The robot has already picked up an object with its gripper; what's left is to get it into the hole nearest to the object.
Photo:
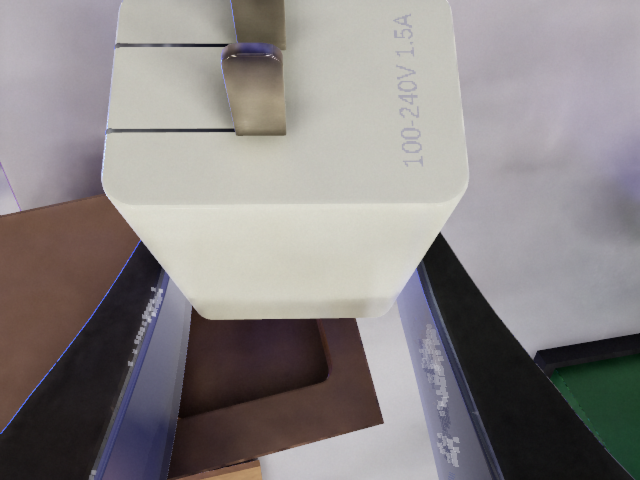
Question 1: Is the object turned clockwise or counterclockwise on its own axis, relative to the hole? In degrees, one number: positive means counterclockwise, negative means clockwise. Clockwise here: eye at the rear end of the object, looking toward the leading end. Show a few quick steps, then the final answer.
Across its leading end, its midline runs from x=196, y=250 to x=389, y=248
Matched to the hole, that would run from x=198, y=271 to x=386, y=227
So it's rolled about 13° clockwise
Final answer: -13
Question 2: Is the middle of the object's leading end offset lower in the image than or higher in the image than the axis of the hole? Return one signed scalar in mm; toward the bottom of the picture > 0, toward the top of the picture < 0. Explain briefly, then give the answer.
Leading end at x=293, y=249, hole at x=237, y=337
Gap along the axis ≈ 25.1 mm
Pushed straight in, it lands at x=292, y=275
Its miss has a component of 62.3 px toward the top of the picture
Scale that way ≈ 3.78 px/mm
Offset = 62.3 / 3.78 = 16.5 mm
Final answer: -16.5
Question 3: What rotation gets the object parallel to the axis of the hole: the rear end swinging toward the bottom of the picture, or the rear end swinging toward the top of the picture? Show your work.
Leading end at x=293, y=249
50 mm back along its center line: x=289, y=145
If it were straight, that would be at x=296, y=155
The difference has a component of 9.9 px toward the top of the picture
At about 6.17 px/mm, that's 9.9 / 6.17 = 1.6 mm
Its rear end leans asin(1.6 / 50) = 2° that way, so its leading end points toward the bottom of the picture
Final answer: Down
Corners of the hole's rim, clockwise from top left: x=140, y=296, x=305, y=257, x=336, y=378, x=162, y=423
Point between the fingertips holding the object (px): x=292, y=207
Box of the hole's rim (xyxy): [140, 257, 336, 423]
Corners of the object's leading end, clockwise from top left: x=199, y=184, x=385, y=183, x=393, y=317, x=193, y=320
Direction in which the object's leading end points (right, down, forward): [-0.03, 0.32, 0.95]
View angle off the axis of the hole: 9°
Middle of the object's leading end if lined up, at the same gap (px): x=227, y=321
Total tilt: 2°
